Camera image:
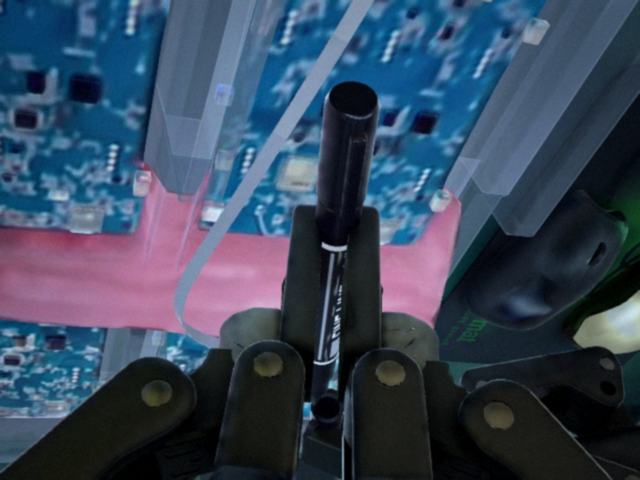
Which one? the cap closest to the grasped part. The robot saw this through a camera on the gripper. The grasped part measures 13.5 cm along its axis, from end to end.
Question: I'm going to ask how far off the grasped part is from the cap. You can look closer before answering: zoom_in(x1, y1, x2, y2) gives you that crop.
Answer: zoom_in(280, 330, 390, 440)
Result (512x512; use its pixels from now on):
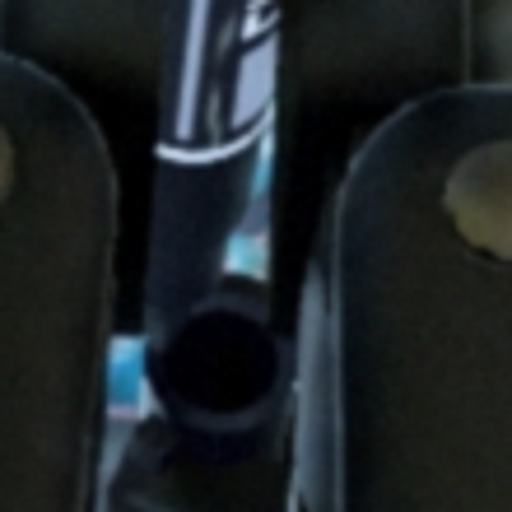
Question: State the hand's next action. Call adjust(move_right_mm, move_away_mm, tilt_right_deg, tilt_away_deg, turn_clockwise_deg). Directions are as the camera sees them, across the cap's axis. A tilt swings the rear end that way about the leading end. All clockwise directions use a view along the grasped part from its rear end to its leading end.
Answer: adjust(4.5, -0.1, 0, 6, 0)
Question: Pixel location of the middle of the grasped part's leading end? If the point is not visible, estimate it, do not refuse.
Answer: (158, 345)
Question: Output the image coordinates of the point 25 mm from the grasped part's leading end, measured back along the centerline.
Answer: (178, 193)
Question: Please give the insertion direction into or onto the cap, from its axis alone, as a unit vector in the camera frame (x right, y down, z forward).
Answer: [-0.07, 0.67, 0.74]
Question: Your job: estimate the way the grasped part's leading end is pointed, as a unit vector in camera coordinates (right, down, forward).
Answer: [-0.06, 0.58, 0.81]
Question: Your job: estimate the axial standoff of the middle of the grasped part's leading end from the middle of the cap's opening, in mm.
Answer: 0.8
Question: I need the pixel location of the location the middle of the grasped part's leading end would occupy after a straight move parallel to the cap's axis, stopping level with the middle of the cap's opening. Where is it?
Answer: (157, 351)
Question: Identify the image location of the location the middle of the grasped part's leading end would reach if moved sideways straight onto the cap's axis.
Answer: (222, 356)
